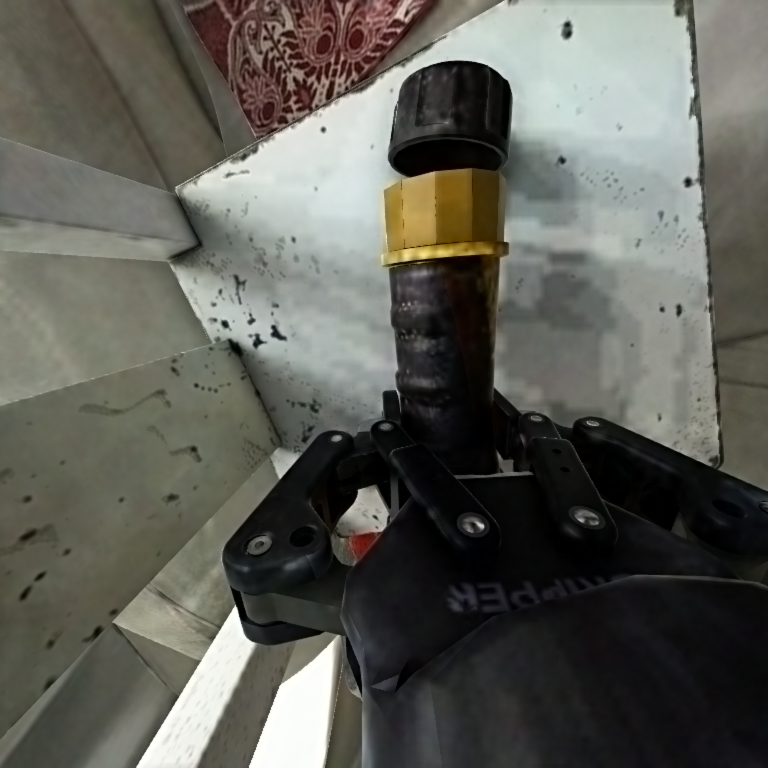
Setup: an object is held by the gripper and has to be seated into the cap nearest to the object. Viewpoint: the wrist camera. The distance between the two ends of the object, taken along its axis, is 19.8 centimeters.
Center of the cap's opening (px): (445, 164)
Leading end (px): (441, 189)
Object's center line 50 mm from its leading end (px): (444, 320)
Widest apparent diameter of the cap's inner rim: 108 px
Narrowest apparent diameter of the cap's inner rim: 42 px
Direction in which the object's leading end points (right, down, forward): [-0.08, -0.95, -0.30]
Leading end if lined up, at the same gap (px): (441, 207)
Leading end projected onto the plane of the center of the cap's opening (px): (446, 136)
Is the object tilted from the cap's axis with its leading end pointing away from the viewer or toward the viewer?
Toward
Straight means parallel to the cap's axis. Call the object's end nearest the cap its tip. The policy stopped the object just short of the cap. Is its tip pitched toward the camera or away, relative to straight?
Its tip is pitched toward the camera.
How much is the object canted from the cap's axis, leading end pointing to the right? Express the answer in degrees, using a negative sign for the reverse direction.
-7.5
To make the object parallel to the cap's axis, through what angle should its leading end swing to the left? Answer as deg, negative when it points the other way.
-7.5
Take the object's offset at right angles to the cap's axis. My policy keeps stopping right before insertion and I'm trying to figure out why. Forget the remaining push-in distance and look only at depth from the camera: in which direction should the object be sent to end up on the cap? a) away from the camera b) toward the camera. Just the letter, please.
a
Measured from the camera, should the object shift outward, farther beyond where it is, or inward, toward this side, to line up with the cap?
Outward
